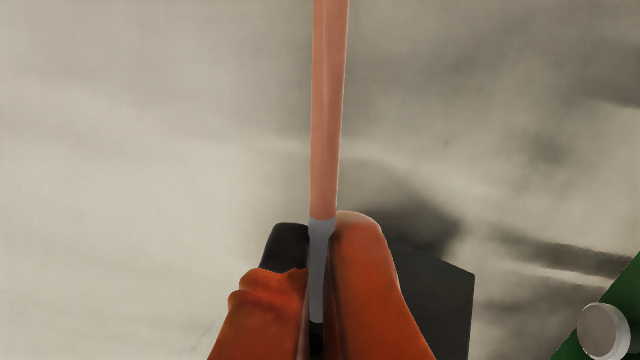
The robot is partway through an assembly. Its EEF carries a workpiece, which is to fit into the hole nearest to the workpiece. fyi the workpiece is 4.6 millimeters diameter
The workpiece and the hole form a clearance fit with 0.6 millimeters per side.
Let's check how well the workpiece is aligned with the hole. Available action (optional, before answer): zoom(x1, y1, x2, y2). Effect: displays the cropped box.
zoom(200, 180, 380, 360)
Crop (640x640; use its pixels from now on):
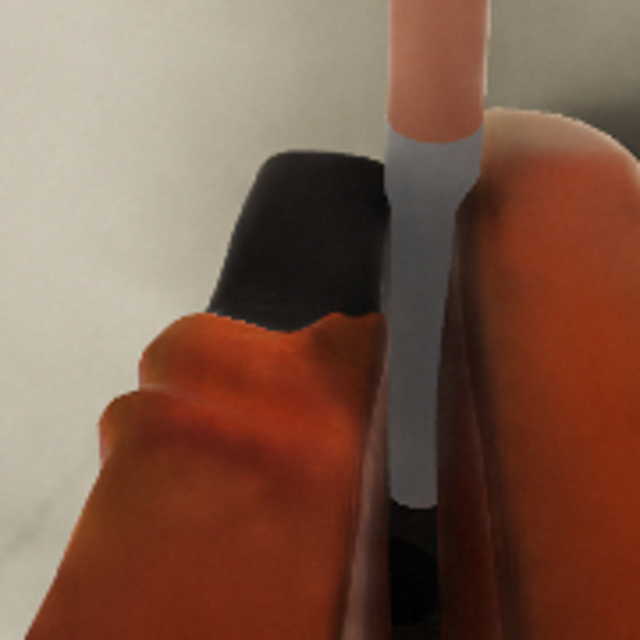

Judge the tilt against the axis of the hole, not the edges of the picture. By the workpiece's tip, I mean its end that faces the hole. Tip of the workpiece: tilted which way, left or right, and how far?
11° to the right

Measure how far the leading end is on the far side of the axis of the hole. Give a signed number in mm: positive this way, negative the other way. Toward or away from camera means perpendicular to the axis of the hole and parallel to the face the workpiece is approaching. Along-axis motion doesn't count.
0
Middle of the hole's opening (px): [395, 580]
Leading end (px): [419, 489]
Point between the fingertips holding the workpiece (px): [422, 277]
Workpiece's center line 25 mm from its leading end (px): [434, 119]
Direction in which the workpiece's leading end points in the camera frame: [-0.03, 0.86, 0.51]

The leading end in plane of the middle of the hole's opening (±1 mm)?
No
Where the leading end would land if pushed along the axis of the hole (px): [387, 580]
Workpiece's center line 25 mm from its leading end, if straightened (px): [542, 135]
